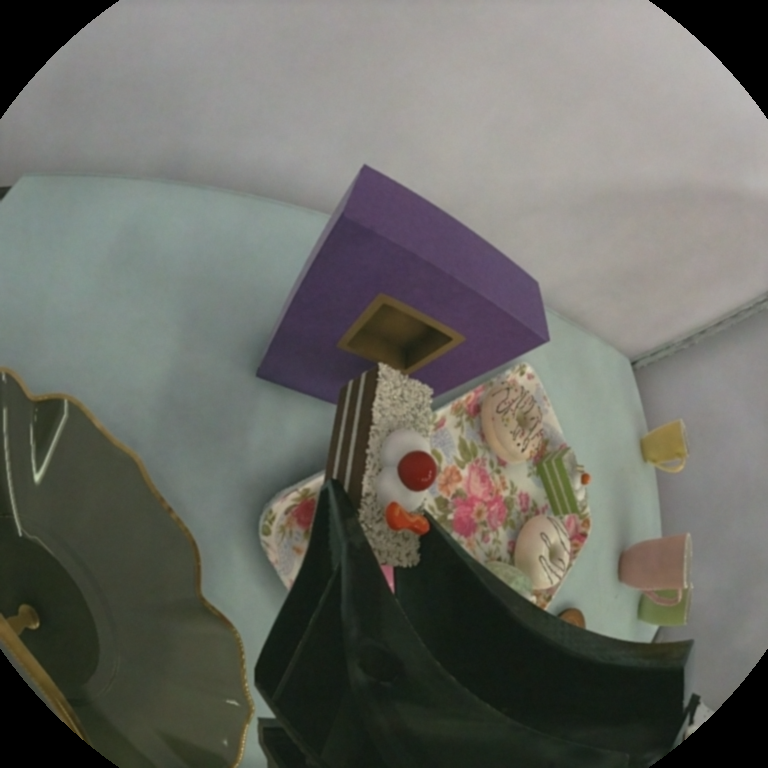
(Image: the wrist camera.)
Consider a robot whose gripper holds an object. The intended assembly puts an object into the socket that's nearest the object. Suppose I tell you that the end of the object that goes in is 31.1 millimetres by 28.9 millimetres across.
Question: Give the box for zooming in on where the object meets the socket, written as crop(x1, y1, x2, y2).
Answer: crop(150, 280, 490, 620)
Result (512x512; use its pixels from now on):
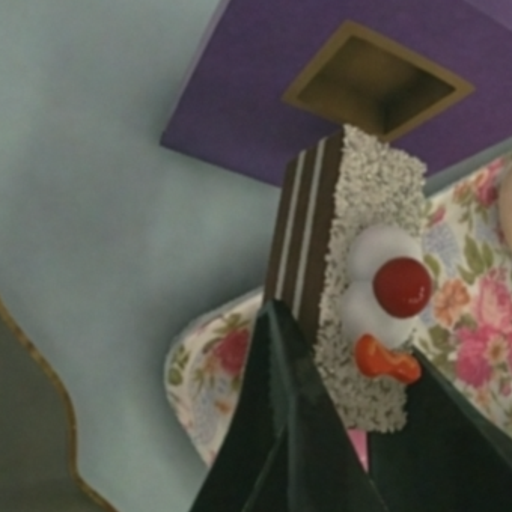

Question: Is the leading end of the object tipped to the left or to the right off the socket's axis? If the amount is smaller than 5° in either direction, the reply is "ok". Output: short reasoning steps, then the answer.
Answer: Leading end at x=354, y=159
50 mm back along its center line: x=334, y=337
If it were straight, that would be at x=328, y=337
The difference has a component of 6.0 px to the right
At about 4.03 px/mm, that's 6.0 / 4.03 = 1.5 mm
Its rear end leans asin(1.5 / 50) = 2° that way, so its leading end points to the left
So: ok

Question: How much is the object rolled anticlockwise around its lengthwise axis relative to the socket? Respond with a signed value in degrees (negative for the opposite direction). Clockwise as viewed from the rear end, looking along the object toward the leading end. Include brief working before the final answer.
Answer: Across its leading end, its midline runs from x=312, y=140 to x=391, y=175
Matched to the socket, that would run from x=309, y=142 to x=395, y=174
So it's rolled about 7° clockwise
So: -7

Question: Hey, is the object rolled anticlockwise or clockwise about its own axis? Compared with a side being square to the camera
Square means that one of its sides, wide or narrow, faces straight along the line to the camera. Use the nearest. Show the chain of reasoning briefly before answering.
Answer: Across its leading end, its midline runs from x=312, y=140 to x=391, y=175
Square to the camera, that would run from x=304, y=153 to x=404, y=164
So it's rolled about 35° clockwise
So: Clockwise

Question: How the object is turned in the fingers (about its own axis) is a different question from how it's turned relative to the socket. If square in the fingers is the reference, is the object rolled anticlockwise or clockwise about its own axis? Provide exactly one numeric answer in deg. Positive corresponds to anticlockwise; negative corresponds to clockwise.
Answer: -7

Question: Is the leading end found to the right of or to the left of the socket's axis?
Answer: Left

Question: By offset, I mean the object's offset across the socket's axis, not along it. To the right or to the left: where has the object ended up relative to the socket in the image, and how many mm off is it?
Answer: To the left, 2.2 mm

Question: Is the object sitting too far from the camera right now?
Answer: Yes

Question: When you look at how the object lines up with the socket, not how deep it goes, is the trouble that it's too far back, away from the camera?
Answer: Yes
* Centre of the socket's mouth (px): x=371, y=92
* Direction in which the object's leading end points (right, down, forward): [0.10, -0.88, 0.46]
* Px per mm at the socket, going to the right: 3.7
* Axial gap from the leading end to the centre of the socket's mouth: 14.0 mm
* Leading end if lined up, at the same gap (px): x=365, y=136
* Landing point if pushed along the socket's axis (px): x=360, y=117
